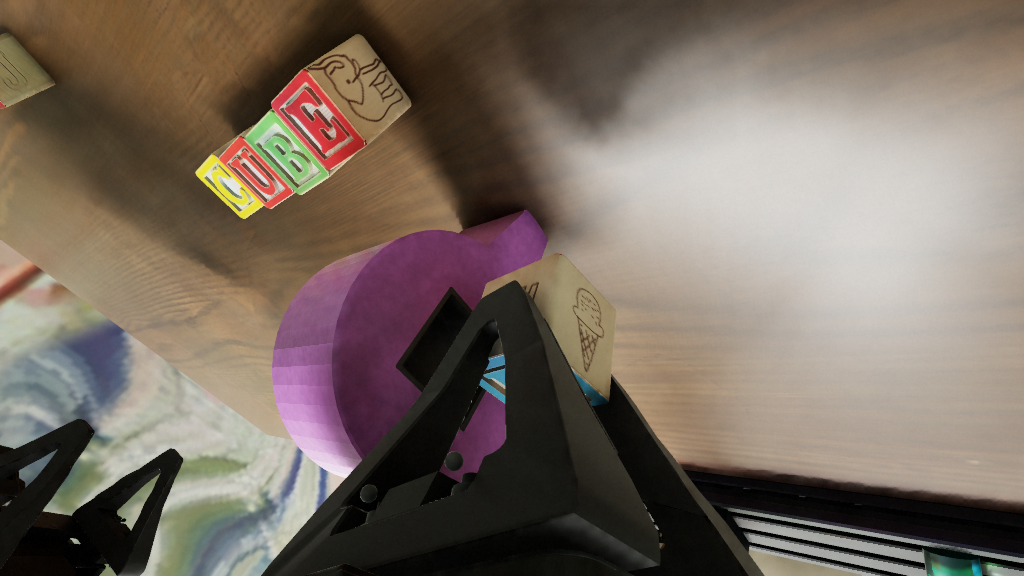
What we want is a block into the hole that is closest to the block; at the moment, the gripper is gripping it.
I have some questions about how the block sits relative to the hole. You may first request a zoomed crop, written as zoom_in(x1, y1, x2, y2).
zoom_in(350, 190, 650, 490)
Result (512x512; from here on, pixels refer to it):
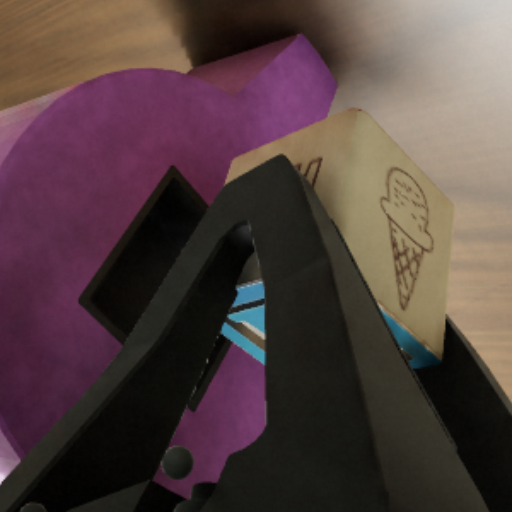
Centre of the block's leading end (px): (262, 274)
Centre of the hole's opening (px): (183, 286)
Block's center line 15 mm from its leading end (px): (329, 254)
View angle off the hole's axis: 40°
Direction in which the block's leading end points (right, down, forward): [-0.74, 0.30, 0.60]
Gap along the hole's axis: 23.2 mm
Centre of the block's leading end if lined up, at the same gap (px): (268, 282)
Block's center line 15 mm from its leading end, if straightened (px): (328, 270)
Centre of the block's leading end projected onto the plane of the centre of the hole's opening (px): (177, 280)
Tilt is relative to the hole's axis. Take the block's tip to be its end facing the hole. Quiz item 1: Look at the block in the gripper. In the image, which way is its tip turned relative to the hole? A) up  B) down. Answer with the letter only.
B
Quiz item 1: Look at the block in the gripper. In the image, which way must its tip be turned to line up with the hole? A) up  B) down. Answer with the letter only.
A
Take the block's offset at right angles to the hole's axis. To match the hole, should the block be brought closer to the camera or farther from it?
Farther
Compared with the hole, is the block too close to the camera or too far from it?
Too close
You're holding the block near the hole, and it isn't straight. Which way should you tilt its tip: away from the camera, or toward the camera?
away
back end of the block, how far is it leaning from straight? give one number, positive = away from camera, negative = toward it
+3°
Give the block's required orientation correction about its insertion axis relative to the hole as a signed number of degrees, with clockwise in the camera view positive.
8°
